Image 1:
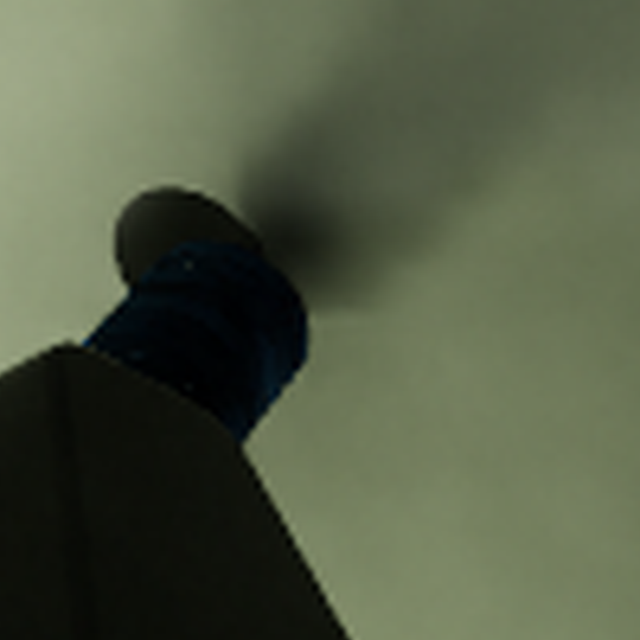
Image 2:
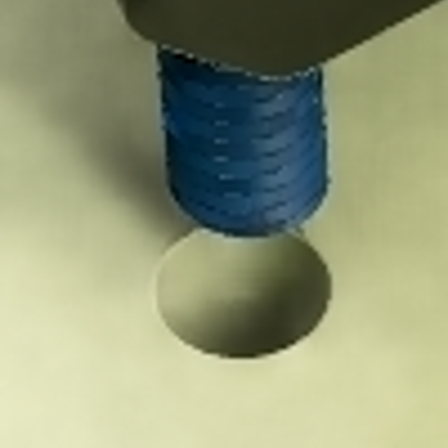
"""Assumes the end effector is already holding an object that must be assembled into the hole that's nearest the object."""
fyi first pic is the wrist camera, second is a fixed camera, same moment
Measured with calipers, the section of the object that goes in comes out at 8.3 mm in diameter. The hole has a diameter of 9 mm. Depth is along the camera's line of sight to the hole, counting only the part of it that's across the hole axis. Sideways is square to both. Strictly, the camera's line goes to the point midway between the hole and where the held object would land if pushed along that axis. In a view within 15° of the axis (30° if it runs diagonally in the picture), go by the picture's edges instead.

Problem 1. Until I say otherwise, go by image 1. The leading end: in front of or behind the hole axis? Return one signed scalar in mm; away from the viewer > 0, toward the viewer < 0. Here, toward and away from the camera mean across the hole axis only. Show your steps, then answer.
Image 1: leading end at (230, 311), hole at (192, 270)
Image 2: leading end at (248, 184), hole at (242, 287)
Let g be the gap along the axis, d the offset away from image 1's camera, and s the offset to the right in image 1
s ≈ 2.7 mm
In image 1 it looks 0.2 mm out along the axis: 0.7 g + 0.72 d - 0.01 s = 0.2
In image 2 it looks 5.3 mm out along the axis: 0.63 g - 0.65 d + 0.44 s = 5.3
Solving: g = 3.4 mm, d = -3.0 mm
Final answer: -3.0
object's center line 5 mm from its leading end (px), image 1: (186, 365)
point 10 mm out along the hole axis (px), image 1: (90, 379)
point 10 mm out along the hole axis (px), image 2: (238, 163)
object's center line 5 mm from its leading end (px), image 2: (243, 116)
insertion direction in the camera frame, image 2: [0.07, 0.59, 0.80]
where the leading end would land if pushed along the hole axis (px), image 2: (249, 227)
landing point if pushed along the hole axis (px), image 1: (263, 274)

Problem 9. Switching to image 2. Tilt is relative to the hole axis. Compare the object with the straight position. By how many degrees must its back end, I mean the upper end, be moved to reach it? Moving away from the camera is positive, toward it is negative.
-5°

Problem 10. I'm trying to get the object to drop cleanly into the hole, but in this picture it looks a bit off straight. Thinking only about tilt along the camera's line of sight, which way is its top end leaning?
Away from the camera
